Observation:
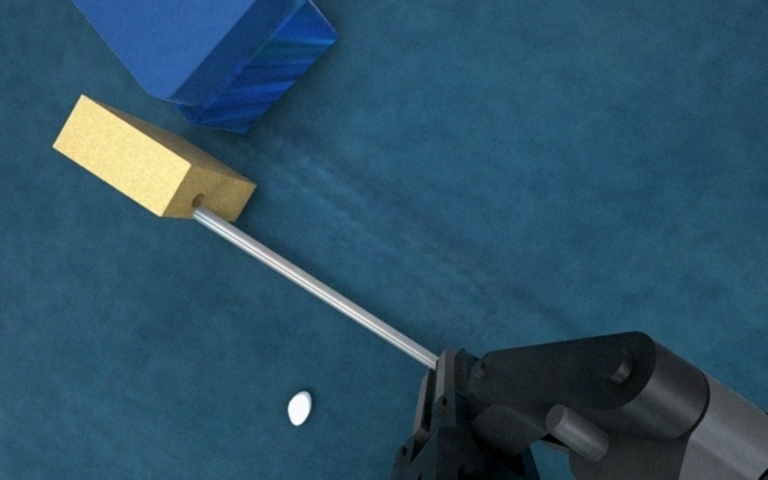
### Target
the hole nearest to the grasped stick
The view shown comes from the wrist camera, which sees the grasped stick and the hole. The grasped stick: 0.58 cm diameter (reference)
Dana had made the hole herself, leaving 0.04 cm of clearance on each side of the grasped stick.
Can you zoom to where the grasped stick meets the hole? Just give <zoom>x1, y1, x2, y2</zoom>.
<zoom>160, 160, 260, 260</zoom>
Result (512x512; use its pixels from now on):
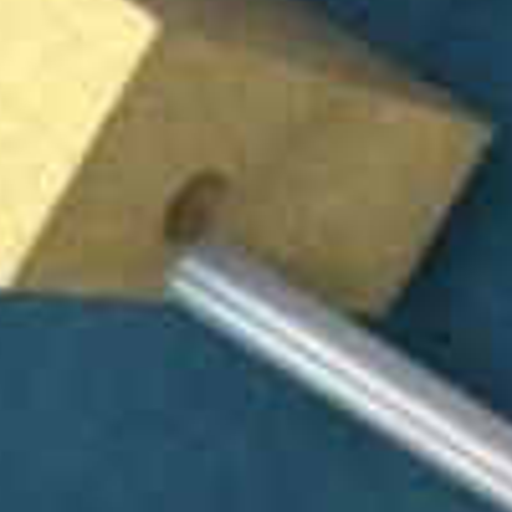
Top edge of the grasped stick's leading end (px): [209, 231]
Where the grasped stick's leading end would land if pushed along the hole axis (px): [165, 248]
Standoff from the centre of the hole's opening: 2 mm
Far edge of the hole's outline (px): [212, 218]
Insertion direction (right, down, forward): [-0.84, -0.53, 0.06]
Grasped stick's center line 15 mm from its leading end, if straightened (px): [344, 364]
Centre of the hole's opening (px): [194, 205]

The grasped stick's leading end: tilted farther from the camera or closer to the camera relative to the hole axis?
Closer
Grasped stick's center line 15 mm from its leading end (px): [348, 365]
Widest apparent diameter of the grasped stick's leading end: 77 px
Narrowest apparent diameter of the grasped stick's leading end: 34 px
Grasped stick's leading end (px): [186, 262]
